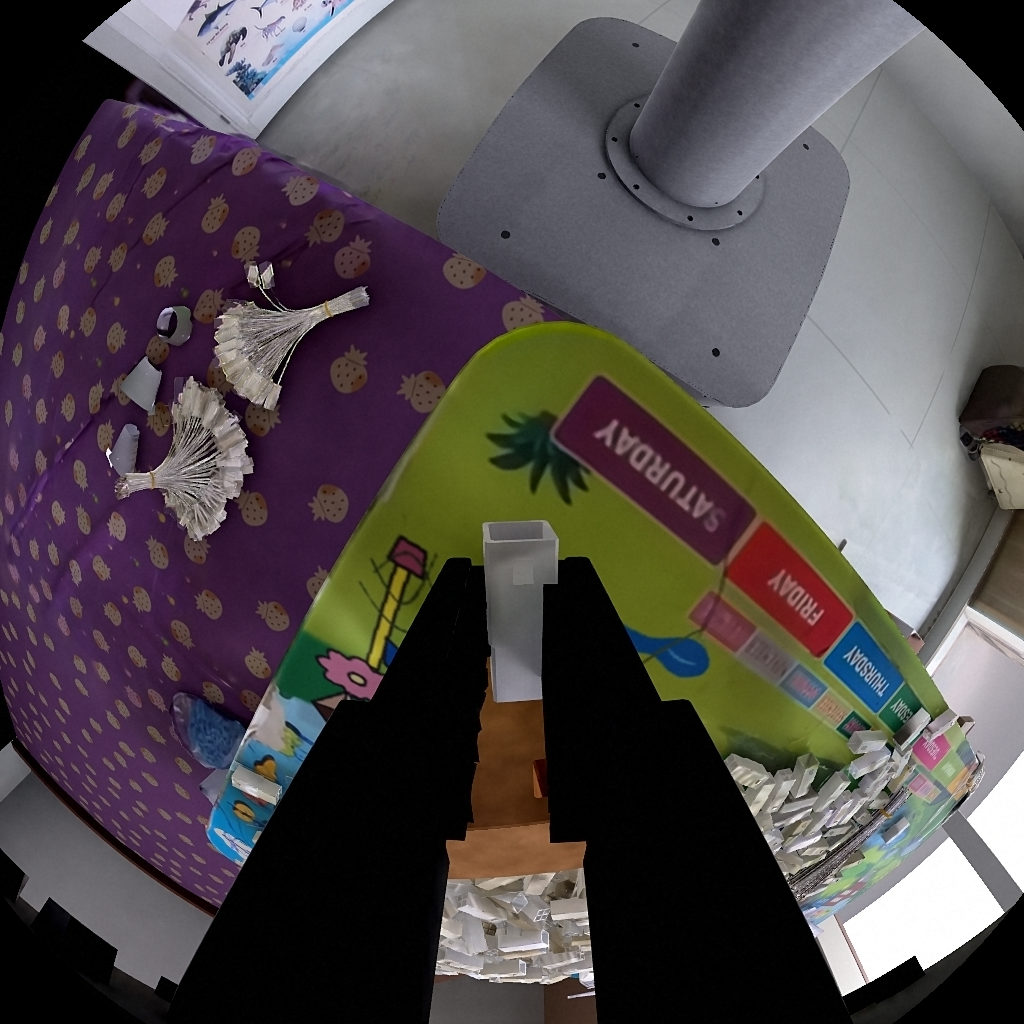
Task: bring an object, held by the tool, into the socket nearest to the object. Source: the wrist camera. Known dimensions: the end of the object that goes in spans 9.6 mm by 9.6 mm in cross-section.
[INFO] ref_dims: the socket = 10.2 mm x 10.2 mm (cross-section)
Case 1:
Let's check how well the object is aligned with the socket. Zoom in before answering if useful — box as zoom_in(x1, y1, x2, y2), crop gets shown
zoom_in(350, 480, 770, 900)
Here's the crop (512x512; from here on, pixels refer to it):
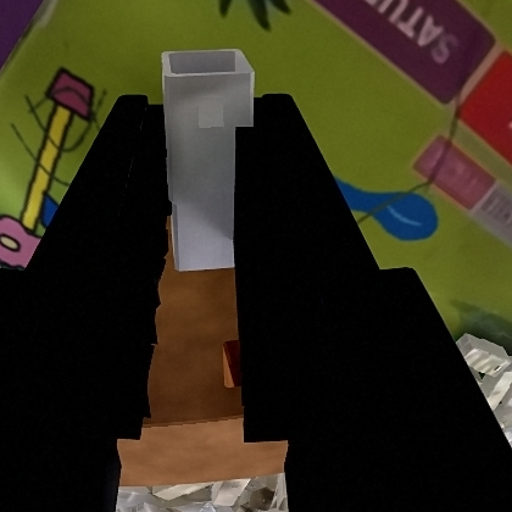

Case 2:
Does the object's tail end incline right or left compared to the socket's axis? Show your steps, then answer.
Leading end at (206, 248)
20 mm back along its center line: (205, 110)
If it were straight, that would be at (173, 113)
The difference has a component of 31.7 px right
At about 8.56 px/mm, that's 31.7 / 8.56 = 3.7 mm
Its tail end leans asin(3.7 / 20) = 11° that way, so its leading end points left
=> Right

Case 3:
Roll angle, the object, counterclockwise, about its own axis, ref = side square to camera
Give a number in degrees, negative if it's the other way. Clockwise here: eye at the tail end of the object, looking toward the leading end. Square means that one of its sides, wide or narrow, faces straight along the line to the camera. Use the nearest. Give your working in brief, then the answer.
Across its leading end, its midline runs from (173, 250) to (239, 246)
Square to the camera, that would run from (173, 248) to (239, 248)
So it's rolled about 6° counterclockwise
=> 6

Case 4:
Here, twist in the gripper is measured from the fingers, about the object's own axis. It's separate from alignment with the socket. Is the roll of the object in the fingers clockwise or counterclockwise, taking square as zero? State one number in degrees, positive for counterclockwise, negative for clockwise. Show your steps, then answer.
Across its leading end, its midline runs from (173, 250) to (239, 246)
Square in the fingers, that would run from (173, 248) to (239, 248)
So it's rolled about 7° counterclockwise
=> 7

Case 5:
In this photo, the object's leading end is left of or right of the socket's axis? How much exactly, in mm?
Left, 3.2 mm

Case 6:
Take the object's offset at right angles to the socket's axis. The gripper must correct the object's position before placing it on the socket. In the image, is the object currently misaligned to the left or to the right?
To the left

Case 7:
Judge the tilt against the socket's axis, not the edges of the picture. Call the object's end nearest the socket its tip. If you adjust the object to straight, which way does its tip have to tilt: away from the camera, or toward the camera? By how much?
Toward the camera, 2 degrees

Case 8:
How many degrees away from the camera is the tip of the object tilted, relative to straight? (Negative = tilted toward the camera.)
2°

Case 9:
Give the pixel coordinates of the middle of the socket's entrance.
(255, 359)

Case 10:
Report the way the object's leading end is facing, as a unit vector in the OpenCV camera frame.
[0.01, 0.97, 0.25]

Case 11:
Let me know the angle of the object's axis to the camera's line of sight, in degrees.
53°

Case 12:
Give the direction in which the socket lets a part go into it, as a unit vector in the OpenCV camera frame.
[0.20, 0.95, 0.24]

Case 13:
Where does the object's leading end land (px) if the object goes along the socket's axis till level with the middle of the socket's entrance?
(236, 363)

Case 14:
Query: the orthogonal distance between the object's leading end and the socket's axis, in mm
3.2 mm
